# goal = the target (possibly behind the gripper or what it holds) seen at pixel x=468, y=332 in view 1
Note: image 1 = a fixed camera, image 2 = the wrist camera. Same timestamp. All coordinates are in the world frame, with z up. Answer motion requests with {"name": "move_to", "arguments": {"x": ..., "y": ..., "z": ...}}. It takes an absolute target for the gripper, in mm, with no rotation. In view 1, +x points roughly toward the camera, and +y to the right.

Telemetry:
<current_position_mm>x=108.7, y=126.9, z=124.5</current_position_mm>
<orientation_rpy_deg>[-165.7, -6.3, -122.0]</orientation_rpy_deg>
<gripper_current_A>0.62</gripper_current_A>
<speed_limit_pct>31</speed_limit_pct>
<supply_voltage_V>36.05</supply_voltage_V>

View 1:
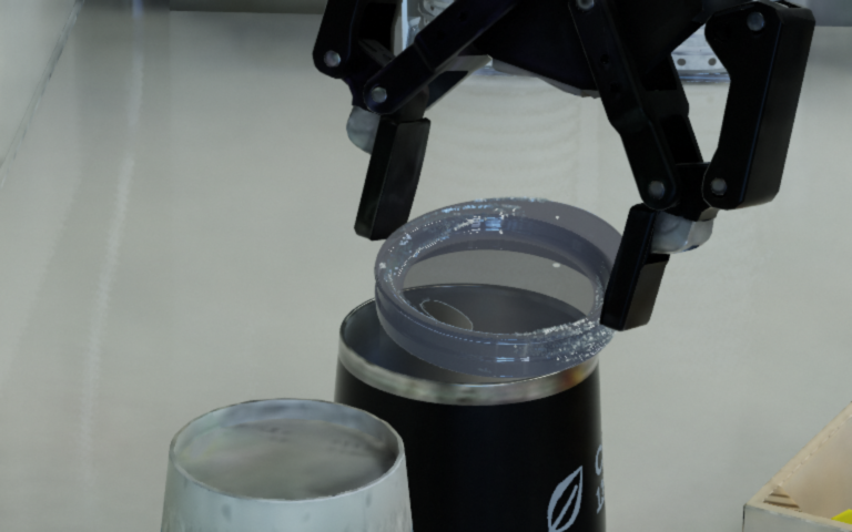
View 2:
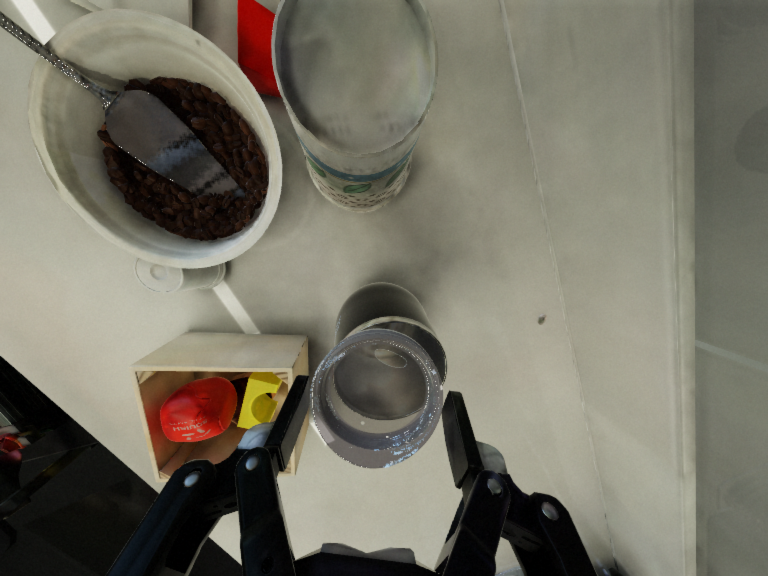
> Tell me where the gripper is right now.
x=108.7, y=126.9, z=124.5

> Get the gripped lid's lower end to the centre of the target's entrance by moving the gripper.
{"name": "move_to", "arguments": {"x": 104.5, "y": 118.2, "z": 116.0}}

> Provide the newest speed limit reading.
31%
